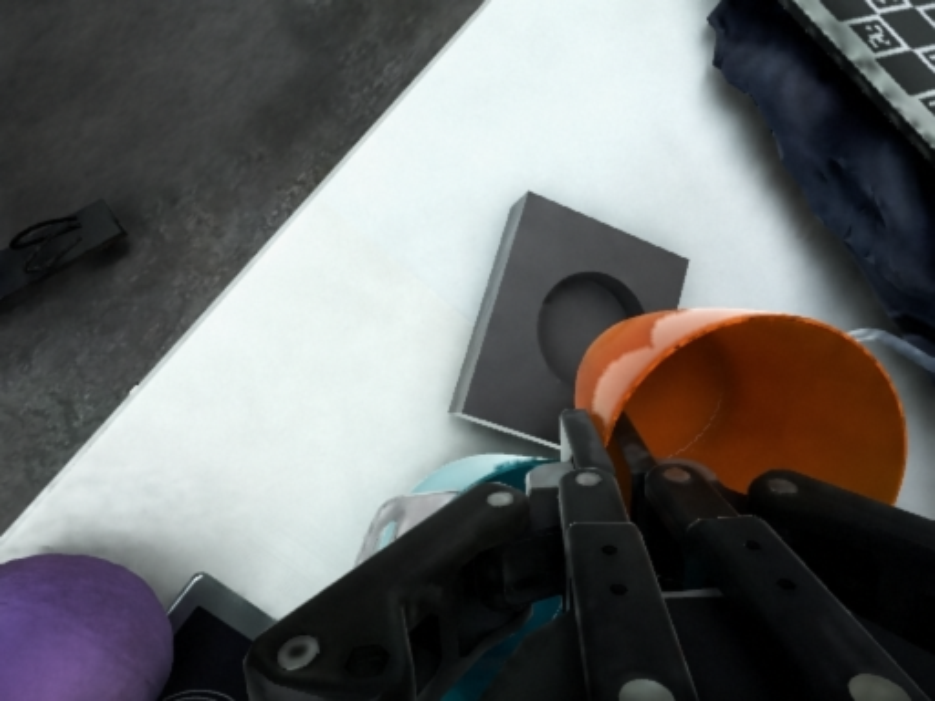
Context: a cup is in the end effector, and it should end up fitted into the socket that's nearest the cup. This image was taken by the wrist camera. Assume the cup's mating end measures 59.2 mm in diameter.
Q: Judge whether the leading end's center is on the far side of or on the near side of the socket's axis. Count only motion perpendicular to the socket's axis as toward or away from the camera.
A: Near side
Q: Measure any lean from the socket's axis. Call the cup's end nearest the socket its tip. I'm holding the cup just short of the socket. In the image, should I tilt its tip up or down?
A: Down
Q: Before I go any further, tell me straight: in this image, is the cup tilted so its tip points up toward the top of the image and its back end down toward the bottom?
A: Yes
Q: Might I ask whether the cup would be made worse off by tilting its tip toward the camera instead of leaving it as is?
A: No
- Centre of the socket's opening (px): (594, 332)
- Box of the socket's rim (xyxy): [537, 271, 648, 393]
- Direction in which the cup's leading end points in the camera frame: [-0.07, -0.22, 0.97]
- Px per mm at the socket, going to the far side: 1.8
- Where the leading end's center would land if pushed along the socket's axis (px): (561, 391)
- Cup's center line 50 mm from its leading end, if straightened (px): (739, 376)
